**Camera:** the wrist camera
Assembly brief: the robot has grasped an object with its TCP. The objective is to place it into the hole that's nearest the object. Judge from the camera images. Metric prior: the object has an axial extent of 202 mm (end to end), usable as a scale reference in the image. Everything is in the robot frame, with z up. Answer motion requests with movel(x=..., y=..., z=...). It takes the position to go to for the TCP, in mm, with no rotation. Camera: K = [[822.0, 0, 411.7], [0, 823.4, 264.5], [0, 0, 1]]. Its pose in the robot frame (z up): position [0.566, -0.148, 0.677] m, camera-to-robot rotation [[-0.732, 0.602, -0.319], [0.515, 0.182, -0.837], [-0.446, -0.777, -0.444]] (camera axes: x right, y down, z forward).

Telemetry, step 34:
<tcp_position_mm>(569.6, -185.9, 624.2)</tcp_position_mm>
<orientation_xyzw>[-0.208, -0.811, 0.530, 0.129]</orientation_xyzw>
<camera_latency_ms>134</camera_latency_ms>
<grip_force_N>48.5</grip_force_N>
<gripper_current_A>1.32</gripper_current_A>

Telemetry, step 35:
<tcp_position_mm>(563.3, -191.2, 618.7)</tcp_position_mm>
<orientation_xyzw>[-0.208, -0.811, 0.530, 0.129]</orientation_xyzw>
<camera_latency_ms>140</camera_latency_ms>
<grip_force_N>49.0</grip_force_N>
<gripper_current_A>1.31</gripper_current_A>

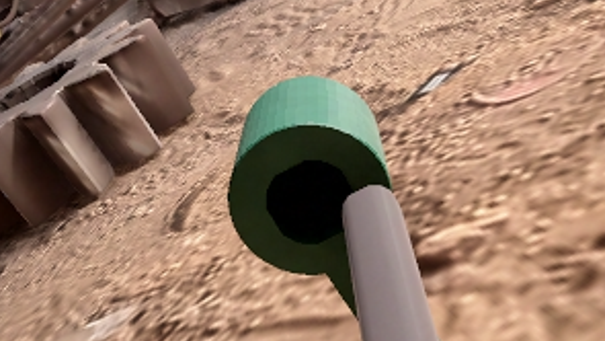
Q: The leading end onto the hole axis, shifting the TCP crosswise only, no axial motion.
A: movel(x=572.0, y=-195.8, z=621.7)
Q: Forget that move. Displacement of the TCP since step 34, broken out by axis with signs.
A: (-6.3, -5.3, -5.5)
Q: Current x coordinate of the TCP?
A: 563.3 mm
